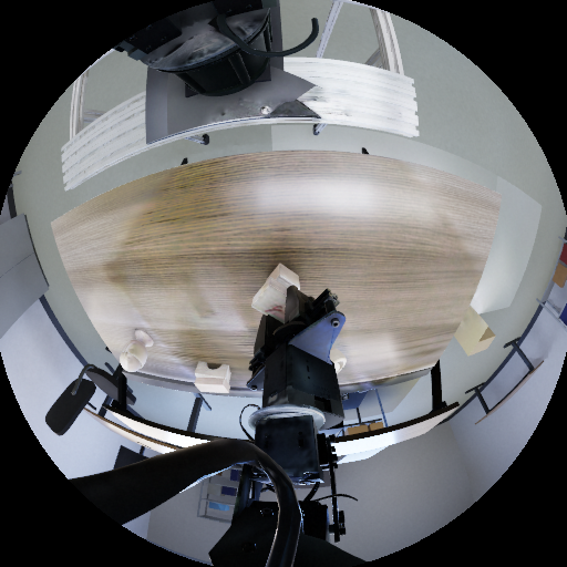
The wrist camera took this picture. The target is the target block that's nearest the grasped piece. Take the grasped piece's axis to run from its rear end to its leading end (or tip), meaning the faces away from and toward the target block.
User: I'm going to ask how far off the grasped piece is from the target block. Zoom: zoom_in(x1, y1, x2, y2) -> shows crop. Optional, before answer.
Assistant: zoom_in(220, 230, 340, 350)
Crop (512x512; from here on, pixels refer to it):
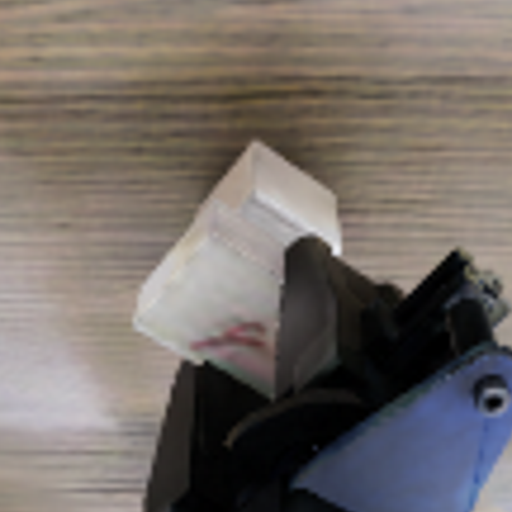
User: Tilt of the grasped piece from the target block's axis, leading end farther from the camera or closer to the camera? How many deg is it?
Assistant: Farther, 1 degree
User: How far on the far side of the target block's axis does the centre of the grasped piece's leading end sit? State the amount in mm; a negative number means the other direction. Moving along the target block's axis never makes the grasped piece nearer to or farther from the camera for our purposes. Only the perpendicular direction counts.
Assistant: -2.0
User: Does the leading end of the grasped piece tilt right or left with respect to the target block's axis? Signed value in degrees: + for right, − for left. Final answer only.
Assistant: -1
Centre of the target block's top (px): (264, 259)
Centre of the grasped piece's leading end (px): (284, 312)
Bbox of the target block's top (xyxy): [185, 189, 344, 323]
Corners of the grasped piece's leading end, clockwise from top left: (215, 196), (422, 334), (342, 409), (139, 287)
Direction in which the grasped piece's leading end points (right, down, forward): [-0.01, -0.49, 0.87]
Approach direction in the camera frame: [0.01, -0.51, 0.86]
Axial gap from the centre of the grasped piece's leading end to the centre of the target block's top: 25.1 mm
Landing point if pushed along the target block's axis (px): (283, 252)
